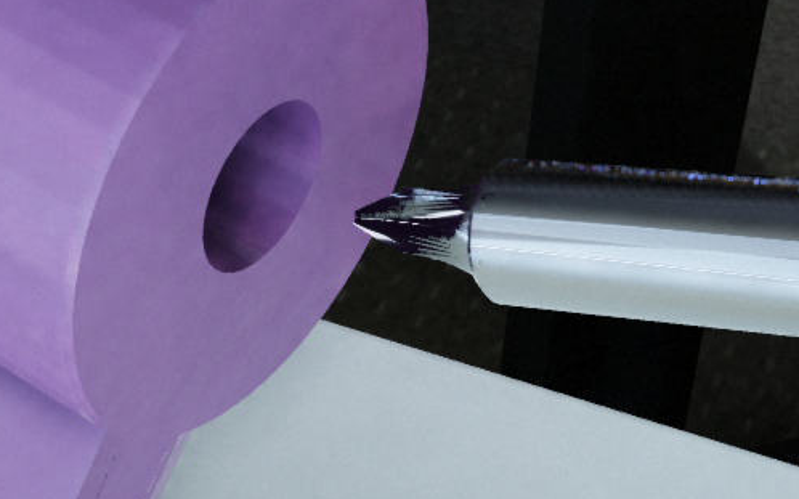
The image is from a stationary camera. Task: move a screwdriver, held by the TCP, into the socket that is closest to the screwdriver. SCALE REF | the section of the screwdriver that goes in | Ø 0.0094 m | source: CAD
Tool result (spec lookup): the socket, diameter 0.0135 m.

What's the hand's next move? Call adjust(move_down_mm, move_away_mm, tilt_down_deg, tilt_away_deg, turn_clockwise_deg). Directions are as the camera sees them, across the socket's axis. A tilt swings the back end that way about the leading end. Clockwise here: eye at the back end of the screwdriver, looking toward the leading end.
adjust(1.1, 4.1, 19, 10, 0)
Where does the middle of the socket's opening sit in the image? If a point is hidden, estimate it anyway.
(263, 187)
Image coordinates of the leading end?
(357, 218)
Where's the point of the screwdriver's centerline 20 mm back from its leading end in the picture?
(625, 241)
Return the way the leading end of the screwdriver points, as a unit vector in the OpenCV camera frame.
[-0.82, -0.06, 0.57]
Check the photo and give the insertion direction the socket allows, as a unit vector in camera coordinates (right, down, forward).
[-0.79, -0.41, 0.46]
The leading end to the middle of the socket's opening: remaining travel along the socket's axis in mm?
9.6 mm
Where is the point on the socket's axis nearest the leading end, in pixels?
(372, 244)
